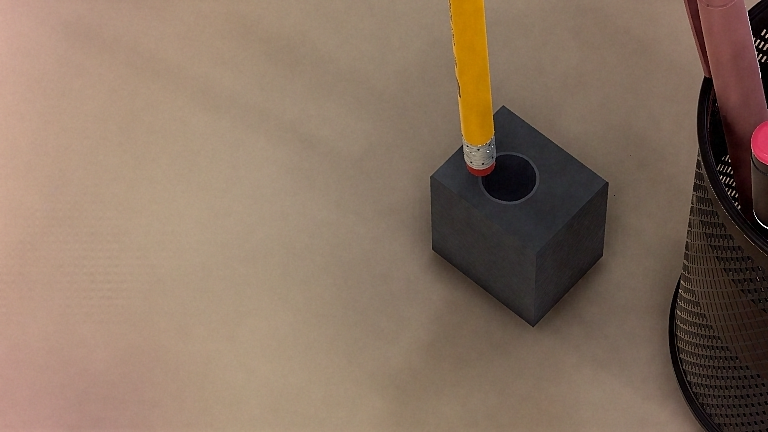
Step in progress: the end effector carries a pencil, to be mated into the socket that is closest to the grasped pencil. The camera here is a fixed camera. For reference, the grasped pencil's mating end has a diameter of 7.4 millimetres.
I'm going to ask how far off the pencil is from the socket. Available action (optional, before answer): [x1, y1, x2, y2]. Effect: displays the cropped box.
[380, 60, 580, 260]
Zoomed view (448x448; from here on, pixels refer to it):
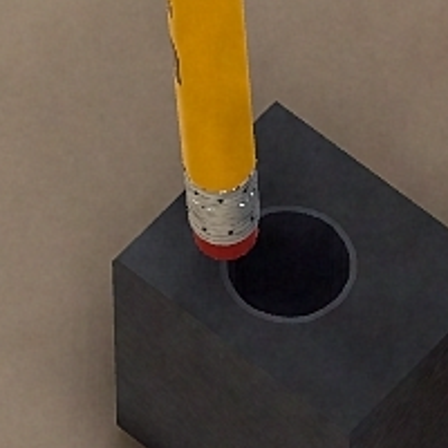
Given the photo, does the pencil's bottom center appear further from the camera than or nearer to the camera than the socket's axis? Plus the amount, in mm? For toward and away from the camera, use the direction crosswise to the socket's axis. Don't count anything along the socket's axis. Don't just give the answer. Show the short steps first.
Bottom at (225, 233), socket at (288, 263)
Gap along the axis ≈ 4.7 mm
Pushed straight in, it lands at (225, 256)
Its miss has a component of 6.8 px further from the camera
Scale that way ≈ 8.31 px/mm
Offset = 6.8 / 8.31 = 0.8 mm
So: 0.8 mm further
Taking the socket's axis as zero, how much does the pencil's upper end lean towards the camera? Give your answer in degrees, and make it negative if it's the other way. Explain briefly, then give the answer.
Bottom at (225, 233)
30 mm back along its center line: (213, 100)
If it were straight, that would be at (226, 78)
The difference has a component of 21.4 px nearer to the camera
At about 8.58 px/mm, that's 21.4 / 8.58 = 2.5 mm
Its upper end leans asin(2.5 / 30) = 5° that way, so its bottom points further from the camera
So: 5
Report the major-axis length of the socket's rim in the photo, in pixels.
124
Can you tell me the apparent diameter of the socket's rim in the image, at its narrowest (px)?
106
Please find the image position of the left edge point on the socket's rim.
(226, 263)
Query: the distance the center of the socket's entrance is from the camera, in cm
64.9 cm
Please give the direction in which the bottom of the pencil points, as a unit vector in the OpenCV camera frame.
[0.07, 0.42, 0.90]
